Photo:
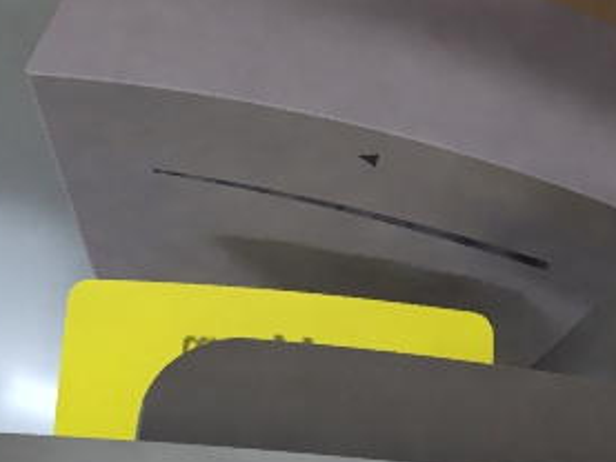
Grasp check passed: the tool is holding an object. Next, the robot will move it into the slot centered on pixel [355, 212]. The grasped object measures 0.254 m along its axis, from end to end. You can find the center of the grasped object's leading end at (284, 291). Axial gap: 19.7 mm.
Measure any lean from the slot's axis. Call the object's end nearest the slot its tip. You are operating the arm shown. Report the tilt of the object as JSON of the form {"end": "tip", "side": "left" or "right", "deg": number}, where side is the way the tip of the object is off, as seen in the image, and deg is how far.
{"end": "tip", "side": "left", "deg": 9}
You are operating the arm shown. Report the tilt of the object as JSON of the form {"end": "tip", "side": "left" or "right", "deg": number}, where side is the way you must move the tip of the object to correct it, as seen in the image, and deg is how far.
{"end": "tip", "side": "right", "deg": 9}
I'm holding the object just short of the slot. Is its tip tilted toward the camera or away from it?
Toward the camera.
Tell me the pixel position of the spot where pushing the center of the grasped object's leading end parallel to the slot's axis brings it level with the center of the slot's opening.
(306, 201)
